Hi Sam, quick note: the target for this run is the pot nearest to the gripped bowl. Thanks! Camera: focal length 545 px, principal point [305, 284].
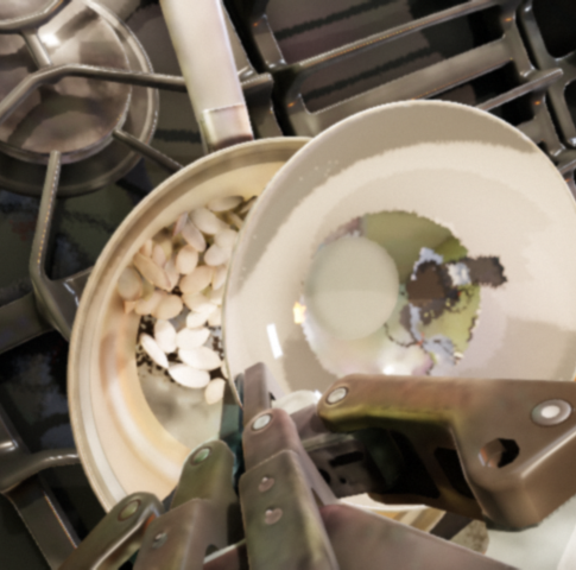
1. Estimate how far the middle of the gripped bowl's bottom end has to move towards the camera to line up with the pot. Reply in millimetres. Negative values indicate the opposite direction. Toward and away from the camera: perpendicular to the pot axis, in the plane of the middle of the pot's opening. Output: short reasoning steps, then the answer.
Leading end at [351, 288], pot at [316, 364]
Gap along the axis ≈ 6.3 mm
Pushed straight in, it lands at [344, 288]
Its miss has a component of 18.3 px away from the camera
Scale that way ≈ 2.27 px/mm
Offset = 18.3 / 2.27 = 8.1 mm
Final answer: +8.1
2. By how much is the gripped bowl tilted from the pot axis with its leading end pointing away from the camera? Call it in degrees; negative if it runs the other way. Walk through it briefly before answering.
Leading end at [351, 288]
50 mm back along its center line: [414, 310]
If it were straight, that would be at [425, 287]
The difference has a component of 6.5 px towards the camera
At about 2.76 px/mm, that's 6.5 / 2.76 = 2.4 mm
Its rear end leans asin(2.4 / 50) = 3° that way, so its leading end points away from the camera
Final answer: +3
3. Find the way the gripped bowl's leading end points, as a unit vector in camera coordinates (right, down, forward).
[-0.31, -0.13, 0.94]
